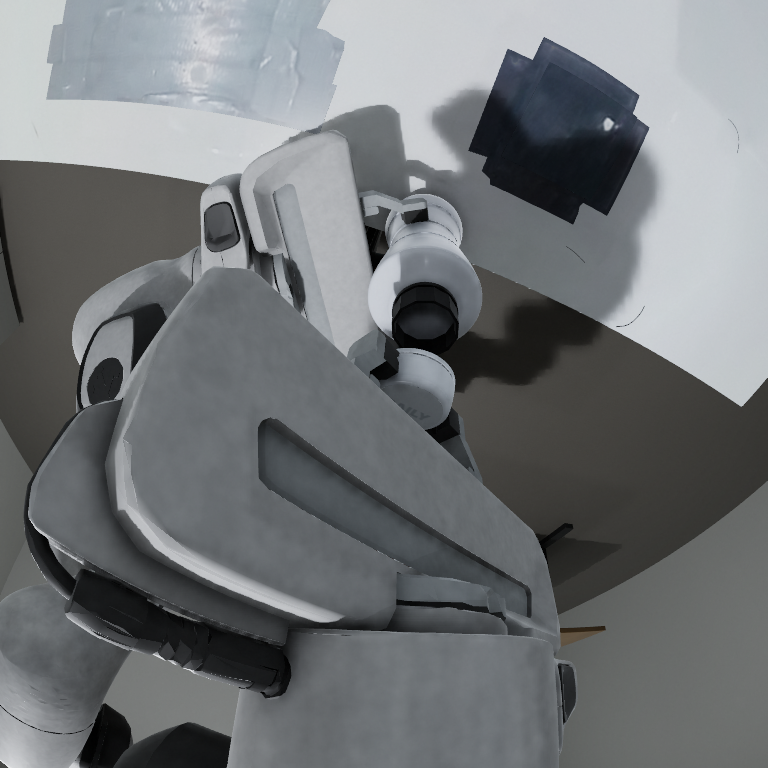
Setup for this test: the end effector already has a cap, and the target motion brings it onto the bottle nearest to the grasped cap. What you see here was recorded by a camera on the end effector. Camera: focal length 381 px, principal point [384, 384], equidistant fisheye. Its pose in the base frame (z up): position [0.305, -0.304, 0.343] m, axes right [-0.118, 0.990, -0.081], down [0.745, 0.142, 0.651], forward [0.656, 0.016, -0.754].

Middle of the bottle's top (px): [425, 330]
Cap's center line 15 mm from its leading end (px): [408, 401]
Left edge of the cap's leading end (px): [373, 373]
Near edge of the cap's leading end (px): [413, 347]
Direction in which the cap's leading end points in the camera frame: [0.21, -0.74, 0.64]
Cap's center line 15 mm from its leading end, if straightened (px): [413, 399]
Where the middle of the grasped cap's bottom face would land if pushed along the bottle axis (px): [414, 352]

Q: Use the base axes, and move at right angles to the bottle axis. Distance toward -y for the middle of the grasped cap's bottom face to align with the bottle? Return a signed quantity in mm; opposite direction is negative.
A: -3

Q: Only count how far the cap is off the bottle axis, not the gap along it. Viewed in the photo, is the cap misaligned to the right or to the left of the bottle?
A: Left

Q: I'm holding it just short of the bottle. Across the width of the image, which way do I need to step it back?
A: To the right.

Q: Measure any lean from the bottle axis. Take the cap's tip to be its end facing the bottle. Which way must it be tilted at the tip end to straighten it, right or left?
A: left

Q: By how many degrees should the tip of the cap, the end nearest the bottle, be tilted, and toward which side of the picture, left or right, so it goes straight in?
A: 8° to the left

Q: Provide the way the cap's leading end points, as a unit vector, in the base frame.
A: [-0.16, 0.11, -0.98]

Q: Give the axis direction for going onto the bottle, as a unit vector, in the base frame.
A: [0.00, 0.00, -1.00]

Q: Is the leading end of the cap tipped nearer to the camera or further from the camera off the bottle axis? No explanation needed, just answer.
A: Nearer

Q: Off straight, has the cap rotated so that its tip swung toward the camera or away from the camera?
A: Toward the camera

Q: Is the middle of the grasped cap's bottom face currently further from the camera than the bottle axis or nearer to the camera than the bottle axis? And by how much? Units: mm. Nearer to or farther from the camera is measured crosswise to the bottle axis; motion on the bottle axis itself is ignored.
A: Further, 14 mm

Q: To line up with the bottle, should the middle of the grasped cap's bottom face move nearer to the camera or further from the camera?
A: Nearer

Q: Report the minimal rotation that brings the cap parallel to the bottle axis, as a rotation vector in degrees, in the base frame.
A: [-6, -9, 0]

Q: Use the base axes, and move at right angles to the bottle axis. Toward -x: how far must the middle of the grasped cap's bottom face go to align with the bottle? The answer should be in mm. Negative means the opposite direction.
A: 15
